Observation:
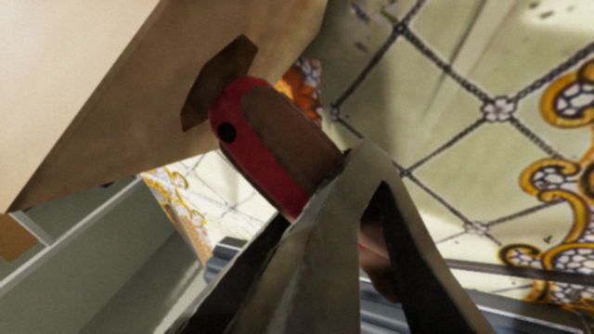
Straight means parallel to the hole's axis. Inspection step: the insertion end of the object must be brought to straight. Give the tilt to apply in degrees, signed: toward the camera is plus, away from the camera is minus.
1.6°
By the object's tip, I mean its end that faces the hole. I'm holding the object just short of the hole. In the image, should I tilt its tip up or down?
Down
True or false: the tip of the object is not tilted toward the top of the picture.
False
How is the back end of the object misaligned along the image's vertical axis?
Tilted down
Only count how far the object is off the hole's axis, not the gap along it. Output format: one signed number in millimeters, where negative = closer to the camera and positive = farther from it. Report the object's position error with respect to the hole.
5
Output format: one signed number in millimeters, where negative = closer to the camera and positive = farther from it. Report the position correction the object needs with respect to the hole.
-5
